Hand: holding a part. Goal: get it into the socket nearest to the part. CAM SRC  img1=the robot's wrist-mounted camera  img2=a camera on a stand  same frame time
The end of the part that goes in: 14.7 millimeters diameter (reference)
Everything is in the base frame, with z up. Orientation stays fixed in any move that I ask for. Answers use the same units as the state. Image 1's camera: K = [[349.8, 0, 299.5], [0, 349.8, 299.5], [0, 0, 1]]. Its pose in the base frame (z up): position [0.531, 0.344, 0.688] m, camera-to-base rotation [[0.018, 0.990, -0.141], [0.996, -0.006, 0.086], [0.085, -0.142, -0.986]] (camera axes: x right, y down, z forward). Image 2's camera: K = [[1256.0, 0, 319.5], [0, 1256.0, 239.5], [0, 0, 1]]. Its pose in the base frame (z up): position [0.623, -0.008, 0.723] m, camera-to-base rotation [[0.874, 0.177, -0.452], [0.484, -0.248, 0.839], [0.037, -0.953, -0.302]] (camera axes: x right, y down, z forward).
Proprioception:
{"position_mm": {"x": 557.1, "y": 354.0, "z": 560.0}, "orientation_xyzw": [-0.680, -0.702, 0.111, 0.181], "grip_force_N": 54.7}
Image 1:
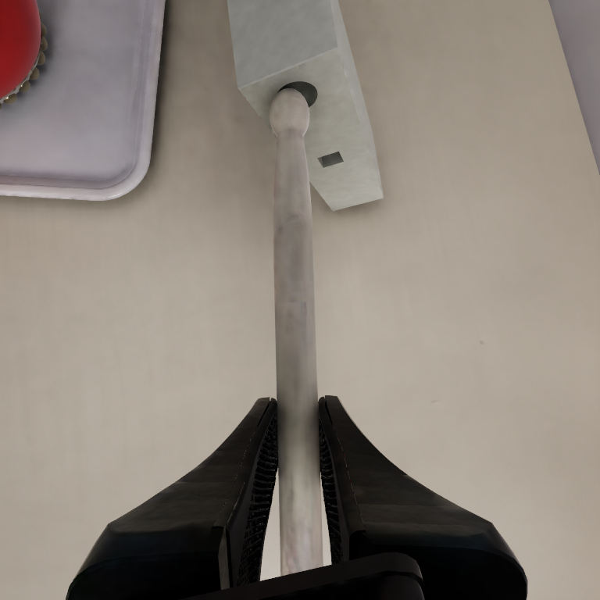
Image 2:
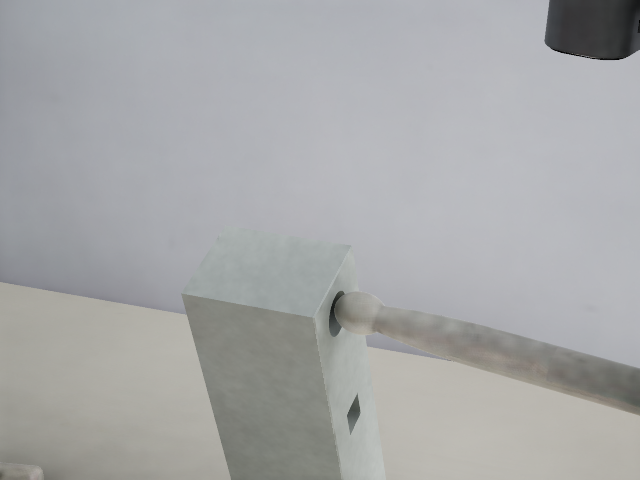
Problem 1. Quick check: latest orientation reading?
[-0.680, -0.702, 0.111, 0.181]
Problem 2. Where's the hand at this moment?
{"x": 557.1, "y": 354.0, "z": 560.0}
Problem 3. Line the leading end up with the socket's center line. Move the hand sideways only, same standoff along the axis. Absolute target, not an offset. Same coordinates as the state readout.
{"x": 556.7, "y": 357.1, "z": 556.0}
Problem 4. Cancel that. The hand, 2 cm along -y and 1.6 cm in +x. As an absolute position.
{"x": 573.1, "y": 334.0, "z": 560.0}
